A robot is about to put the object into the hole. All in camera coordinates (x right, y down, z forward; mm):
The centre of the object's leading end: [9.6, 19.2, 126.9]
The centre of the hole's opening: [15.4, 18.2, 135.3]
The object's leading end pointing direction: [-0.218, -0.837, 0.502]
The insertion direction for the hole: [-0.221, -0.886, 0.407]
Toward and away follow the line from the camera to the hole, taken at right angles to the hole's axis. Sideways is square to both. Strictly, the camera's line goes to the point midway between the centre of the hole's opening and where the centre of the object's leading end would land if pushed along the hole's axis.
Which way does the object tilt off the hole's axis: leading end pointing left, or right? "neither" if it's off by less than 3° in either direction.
neither
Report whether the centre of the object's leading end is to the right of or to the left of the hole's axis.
left
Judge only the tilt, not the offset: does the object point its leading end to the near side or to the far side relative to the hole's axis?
far side
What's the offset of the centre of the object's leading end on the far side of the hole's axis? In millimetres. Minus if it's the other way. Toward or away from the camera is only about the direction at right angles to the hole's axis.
-8.2
